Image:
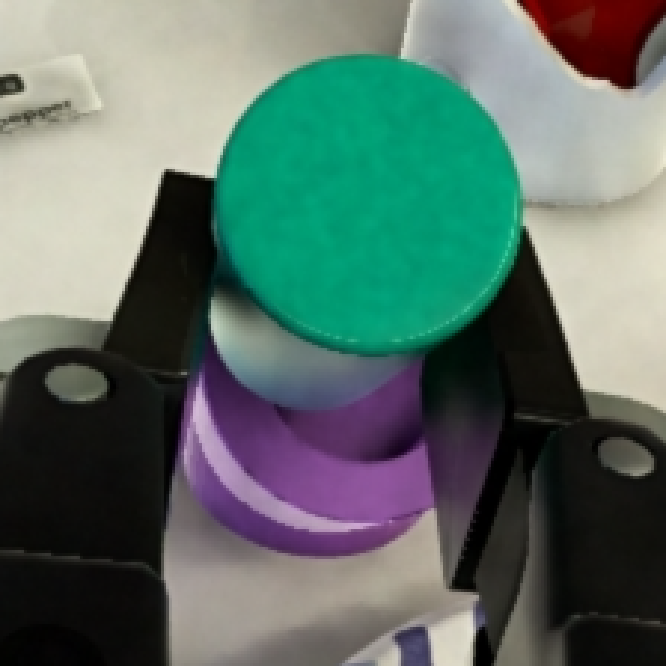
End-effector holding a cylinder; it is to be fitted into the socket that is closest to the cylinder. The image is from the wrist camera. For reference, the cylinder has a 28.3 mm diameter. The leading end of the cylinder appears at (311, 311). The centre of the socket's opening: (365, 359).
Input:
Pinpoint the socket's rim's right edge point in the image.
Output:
(466, 359)
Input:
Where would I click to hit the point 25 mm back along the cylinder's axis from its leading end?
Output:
(330, 276)
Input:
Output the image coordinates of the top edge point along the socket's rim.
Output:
(363, 259)
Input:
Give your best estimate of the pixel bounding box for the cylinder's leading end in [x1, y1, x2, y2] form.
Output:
[210, 214, 410, 411]
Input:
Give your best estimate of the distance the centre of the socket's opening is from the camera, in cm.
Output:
16.5 cm
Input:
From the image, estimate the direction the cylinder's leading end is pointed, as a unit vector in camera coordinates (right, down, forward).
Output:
[-0.08, 0.35, 0.94]
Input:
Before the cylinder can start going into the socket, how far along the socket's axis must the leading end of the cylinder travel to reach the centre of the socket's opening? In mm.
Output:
Can't tell exactly from nearly end-on: about 0 to 13 mm. A side view would settle it.
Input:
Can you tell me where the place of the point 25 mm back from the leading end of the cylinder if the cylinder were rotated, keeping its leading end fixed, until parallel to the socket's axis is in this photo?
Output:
(337, 265)
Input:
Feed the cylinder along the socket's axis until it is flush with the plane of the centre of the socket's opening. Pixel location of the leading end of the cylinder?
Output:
(307, 316)
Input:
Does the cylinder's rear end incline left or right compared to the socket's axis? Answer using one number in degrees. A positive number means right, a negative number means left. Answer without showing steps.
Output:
-2
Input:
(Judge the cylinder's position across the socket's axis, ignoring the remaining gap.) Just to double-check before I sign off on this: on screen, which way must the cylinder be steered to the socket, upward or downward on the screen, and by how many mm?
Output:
Downward, 6.1 mm
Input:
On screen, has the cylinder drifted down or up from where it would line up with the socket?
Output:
Up
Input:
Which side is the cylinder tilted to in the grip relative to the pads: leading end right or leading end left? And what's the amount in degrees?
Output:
0 deg
